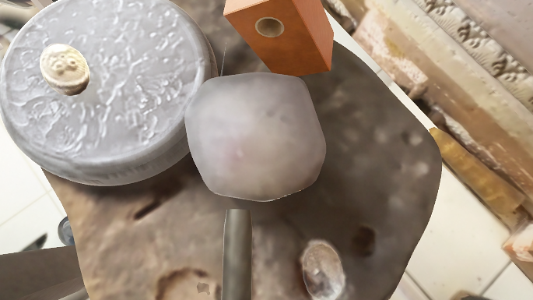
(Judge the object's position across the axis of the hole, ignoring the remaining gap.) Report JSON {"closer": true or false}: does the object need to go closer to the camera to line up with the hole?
{"closer": false}
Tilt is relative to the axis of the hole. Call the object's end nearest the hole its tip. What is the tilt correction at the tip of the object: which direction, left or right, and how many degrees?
Right, 8°
